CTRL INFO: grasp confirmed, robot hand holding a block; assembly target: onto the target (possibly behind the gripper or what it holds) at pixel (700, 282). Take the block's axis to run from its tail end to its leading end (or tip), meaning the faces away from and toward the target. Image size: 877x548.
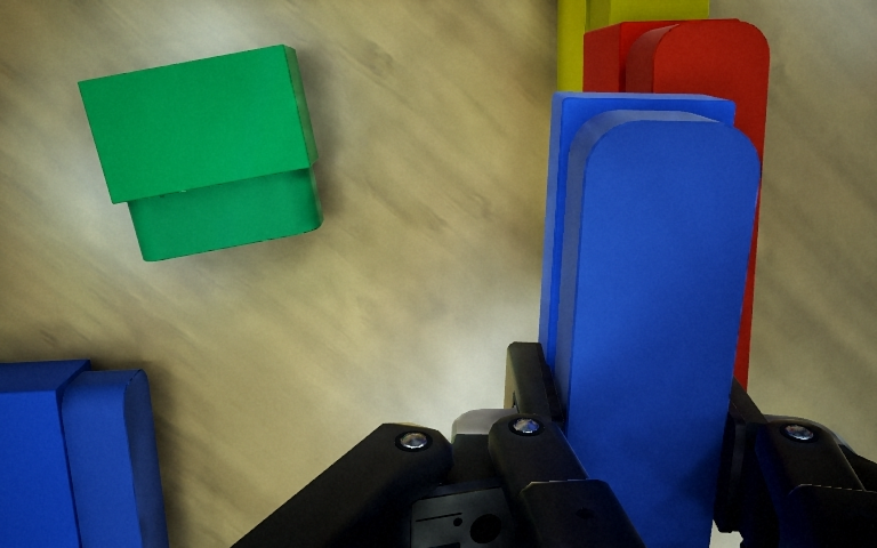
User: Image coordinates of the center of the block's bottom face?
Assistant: (604, 378)
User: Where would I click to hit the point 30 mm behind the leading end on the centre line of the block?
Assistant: (630, 444)
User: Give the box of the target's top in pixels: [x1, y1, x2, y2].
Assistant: [637, 20, 770, 505]
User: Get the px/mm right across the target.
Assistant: 3.9
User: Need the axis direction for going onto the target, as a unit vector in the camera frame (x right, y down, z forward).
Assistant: [-0.06, -0.24, 0.97]
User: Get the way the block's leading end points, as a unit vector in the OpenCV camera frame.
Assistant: [0.04, -0.29, 0.96]
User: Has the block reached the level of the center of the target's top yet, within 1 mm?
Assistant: no
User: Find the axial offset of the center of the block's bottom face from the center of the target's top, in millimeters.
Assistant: 18.1 mm
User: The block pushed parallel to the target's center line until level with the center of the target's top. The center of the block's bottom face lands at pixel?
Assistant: (585, 352)
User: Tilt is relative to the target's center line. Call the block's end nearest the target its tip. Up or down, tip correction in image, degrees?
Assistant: Down 3°
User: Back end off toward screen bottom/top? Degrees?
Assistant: Toward screen bottom, 3°
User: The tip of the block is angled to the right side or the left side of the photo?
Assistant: It is angled to the right side.
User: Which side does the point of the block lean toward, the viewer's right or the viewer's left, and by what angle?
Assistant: The viewer's right, 6°
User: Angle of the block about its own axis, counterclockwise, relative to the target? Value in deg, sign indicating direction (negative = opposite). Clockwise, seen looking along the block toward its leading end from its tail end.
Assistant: -3
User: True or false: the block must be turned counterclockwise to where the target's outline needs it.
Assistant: True
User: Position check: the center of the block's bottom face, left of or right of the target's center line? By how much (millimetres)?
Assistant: left, 28.2 mm
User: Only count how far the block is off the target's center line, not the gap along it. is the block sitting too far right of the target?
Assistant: no
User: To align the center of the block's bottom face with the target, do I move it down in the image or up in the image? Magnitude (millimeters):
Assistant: up, 17.7 mm
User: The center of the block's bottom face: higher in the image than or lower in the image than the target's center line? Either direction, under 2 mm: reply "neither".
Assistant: lower
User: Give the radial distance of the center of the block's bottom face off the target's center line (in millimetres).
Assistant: 33.3 mm
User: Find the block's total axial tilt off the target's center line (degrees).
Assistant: 7 degrees
